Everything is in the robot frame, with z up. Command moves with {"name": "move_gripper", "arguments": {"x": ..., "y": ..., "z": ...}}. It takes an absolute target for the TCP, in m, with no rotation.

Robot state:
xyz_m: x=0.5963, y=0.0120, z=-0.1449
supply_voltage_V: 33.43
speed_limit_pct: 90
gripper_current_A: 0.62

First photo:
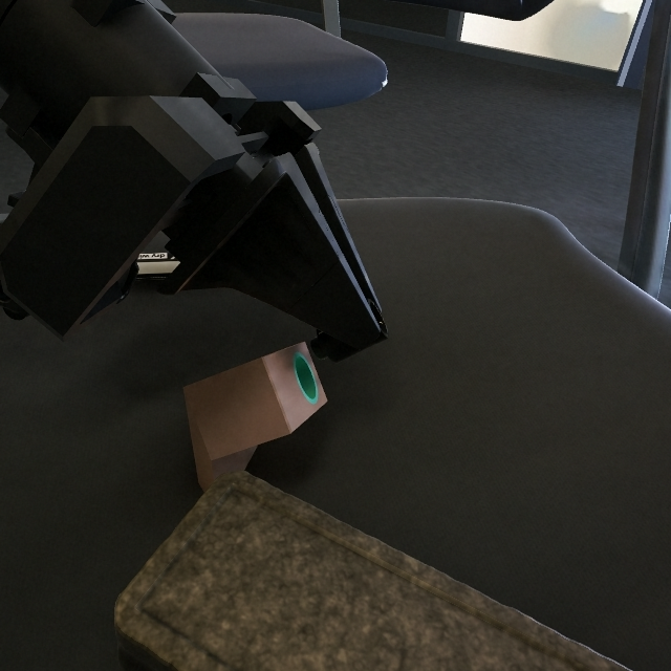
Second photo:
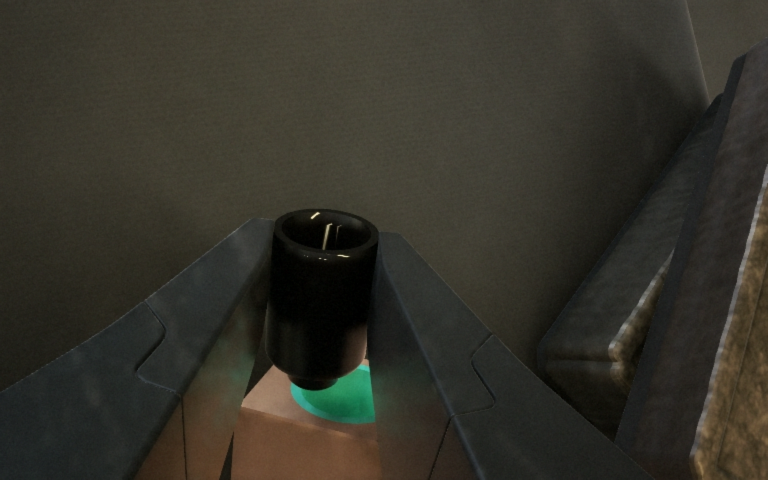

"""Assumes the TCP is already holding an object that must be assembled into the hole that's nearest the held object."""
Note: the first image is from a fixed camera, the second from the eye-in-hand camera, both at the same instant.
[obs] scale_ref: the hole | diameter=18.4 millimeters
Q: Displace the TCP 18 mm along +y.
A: {"name": "move_gripper", "arguments": {"x": 0.5963, "y": 0.0300, "z": -0.1449}}
